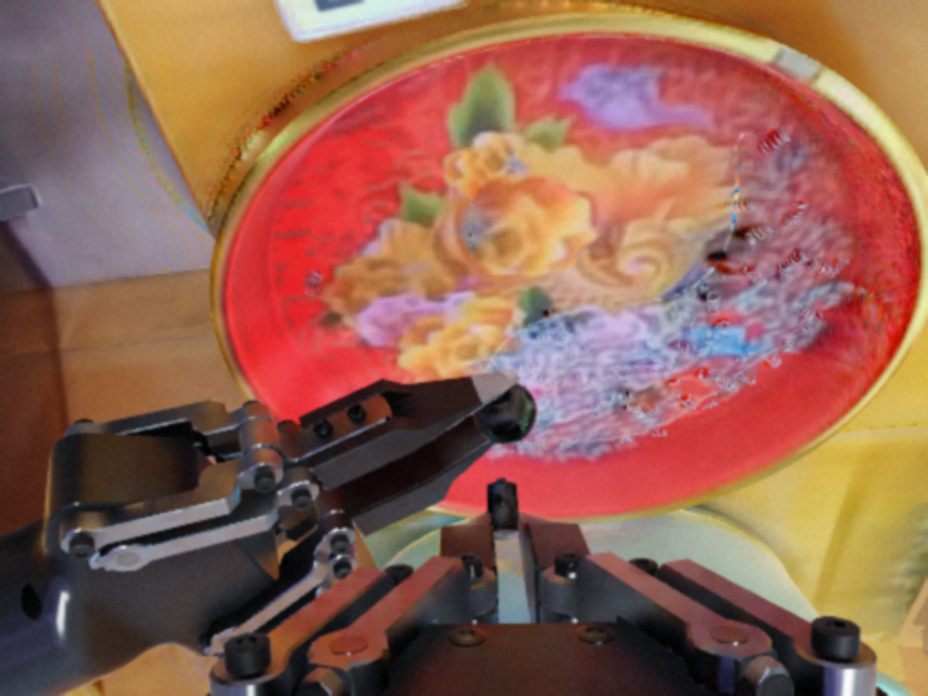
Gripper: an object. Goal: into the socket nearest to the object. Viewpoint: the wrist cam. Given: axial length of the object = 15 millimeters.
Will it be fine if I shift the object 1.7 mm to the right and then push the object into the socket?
Not yet. Tilt the object's rear end 13 deg toward the viewer, pivoting on its leading end. Then make that move, and slide it straight in.

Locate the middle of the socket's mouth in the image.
(505, 432)

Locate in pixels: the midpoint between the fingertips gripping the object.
(502, 517)

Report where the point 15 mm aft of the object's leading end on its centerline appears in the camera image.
(504, 533)

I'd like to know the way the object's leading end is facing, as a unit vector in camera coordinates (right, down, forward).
[-0.03, -0.88, 0.48]

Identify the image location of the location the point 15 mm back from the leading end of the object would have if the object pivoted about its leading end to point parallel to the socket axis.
(502, 528)

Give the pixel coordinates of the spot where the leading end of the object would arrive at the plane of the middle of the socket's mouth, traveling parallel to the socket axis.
(499, 431)
